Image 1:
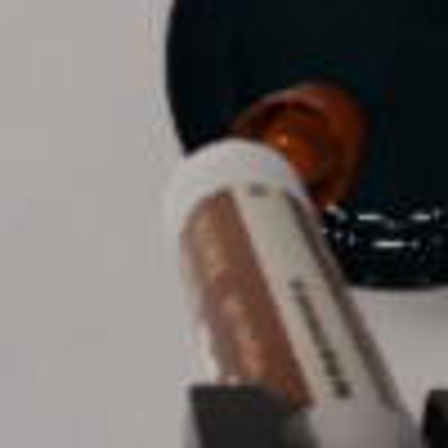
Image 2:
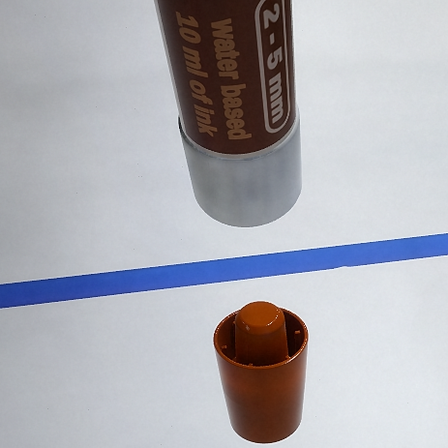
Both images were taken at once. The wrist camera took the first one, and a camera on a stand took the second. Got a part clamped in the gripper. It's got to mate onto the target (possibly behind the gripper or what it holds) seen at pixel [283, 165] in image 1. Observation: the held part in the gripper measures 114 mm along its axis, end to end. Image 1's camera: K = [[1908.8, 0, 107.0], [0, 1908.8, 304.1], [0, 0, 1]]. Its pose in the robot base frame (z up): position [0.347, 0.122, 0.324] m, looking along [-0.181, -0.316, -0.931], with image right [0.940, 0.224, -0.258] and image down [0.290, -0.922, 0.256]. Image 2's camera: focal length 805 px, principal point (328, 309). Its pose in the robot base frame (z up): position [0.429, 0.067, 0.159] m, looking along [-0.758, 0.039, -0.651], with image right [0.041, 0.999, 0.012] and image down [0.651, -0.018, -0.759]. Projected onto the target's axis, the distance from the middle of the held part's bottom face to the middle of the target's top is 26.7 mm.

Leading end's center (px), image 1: (233, 206)
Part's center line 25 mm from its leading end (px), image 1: (258, 273)
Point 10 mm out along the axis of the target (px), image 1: (270, 179)
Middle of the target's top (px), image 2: (259, 313)
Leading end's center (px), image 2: (248, 184)
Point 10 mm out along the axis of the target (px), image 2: (257, 270)
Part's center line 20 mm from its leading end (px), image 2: (236, 95)
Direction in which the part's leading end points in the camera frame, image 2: [0.00, 0.51, 0.86]
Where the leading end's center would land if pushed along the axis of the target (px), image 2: (255, 307)
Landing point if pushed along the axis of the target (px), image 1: (270, 167)
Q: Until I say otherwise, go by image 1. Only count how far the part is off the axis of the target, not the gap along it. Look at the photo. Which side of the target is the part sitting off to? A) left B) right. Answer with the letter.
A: A
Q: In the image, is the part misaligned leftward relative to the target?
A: Yes
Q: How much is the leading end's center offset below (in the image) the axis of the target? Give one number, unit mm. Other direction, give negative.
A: 0
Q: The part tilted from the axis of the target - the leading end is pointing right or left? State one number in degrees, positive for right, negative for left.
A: -18
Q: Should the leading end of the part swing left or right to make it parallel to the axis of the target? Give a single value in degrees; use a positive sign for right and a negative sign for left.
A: 18
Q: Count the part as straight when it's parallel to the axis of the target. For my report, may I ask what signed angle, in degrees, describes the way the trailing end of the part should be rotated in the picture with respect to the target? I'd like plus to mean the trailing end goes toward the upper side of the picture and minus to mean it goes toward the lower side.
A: +6°
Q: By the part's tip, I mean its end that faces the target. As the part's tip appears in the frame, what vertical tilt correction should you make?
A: Tip tilted down
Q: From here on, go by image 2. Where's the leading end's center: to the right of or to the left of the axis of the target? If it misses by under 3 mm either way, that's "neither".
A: neither
